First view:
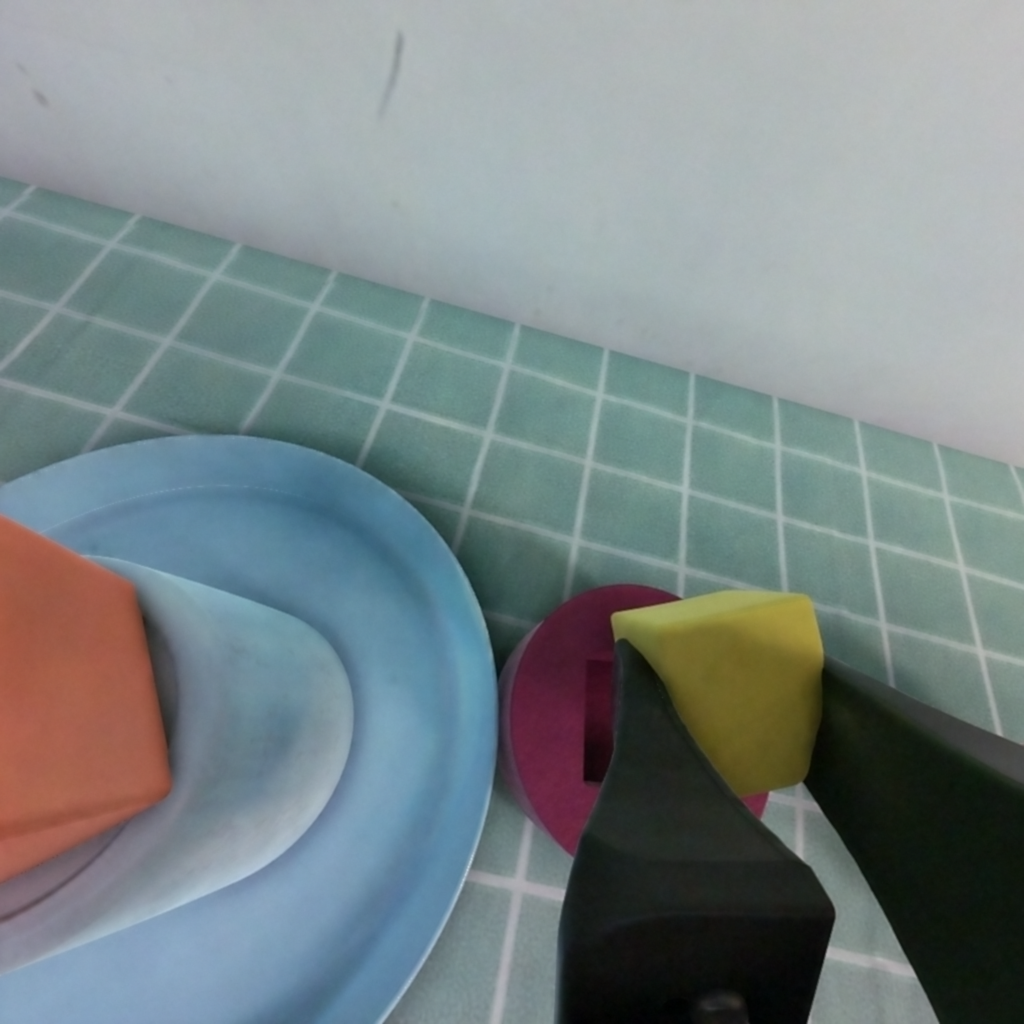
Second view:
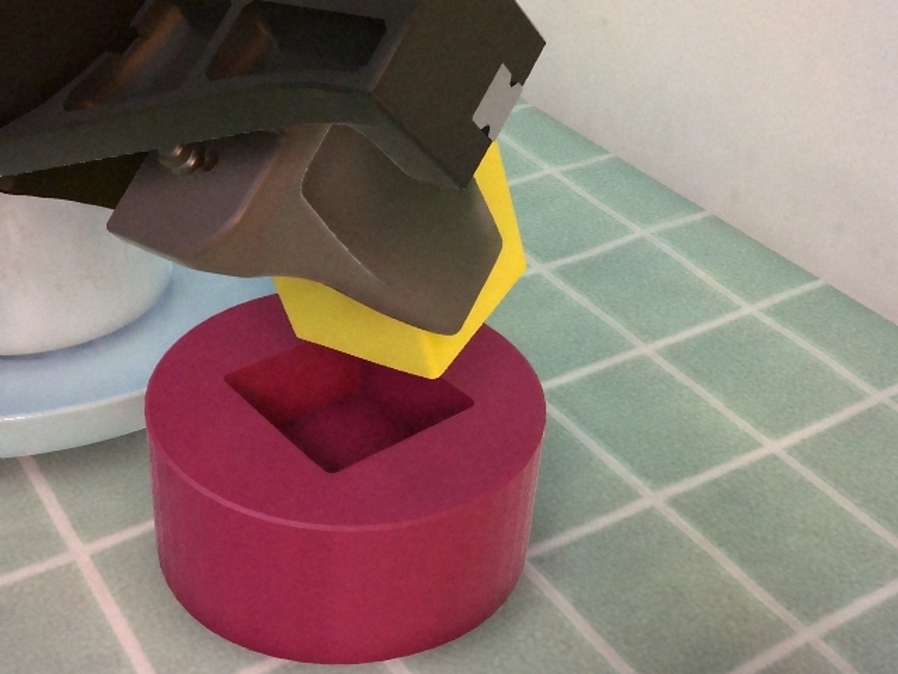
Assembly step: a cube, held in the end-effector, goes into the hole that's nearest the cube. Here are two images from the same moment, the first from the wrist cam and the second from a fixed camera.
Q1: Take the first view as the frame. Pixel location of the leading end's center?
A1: (683, 665)
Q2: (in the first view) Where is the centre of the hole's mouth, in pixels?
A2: (646, 718)
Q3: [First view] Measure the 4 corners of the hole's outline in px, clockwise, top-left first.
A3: (585, 645), (701, 659), (712, 798), (583, 787)
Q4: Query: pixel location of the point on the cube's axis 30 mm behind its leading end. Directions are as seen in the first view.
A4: (747, 691)
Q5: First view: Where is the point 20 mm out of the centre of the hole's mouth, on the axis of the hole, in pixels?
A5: (681, 716)
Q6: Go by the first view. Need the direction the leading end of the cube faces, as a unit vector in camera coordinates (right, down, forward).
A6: [-0.07, 0.15, 0.99]
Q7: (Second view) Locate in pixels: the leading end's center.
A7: (411, 300)
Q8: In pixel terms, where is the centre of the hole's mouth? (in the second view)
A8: (348, 390)
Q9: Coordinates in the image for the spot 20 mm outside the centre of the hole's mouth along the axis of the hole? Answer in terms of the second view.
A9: (351, 306)
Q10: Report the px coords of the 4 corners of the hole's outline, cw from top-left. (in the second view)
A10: (219, 377), (364, 319), (478, 404), (329, 476)
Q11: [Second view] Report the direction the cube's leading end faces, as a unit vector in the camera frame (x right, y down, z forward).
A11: [0.20, 0.73, 0.65]
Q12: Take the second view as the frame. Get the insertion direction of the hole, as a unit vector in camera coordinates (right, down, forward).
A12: [-0.07, 0.82, 0.56]
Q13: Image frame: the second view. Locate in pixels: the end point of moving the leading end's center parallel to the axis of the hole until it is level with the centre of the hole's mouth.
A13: (406, 375)
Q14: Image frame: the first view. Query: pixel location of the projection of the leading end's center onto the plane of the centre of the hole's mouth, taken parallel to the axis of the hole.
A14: (653, 672)
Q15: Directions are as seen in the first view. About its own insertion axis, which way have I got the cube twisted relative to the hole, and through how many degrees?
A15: Counterclockwise, through 16 degrees.
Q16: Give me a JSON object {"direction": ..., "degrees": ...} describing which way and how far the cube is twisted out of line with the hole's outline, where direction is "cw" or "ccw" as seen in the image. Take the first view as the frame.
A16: {"direction": "ccw", "degrees": 16}
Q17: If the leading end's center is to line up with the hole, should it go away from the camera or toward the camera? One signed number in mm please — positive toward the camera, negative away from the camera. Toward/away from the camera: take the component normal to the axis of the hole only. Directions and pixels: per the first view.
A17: 5
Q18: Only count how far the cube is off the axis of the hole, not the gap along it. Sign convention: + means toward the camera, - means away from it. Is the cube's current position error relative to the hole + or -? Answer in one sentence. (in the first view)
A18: The error is -.
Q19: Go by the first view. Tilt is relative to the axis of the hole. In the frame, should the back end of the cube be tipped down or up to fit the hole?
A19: up
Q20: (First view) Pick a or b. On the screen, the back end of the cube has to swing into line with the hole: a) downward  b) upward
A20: b
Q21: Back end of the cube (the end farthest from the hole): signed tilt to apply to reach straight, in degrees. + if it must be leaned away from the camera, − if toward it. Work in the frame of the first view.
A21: 8°
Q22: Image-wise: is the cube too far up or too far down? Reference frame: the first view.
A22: Too far up
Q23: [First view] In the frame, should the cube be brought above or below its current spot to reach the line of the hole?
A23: Below
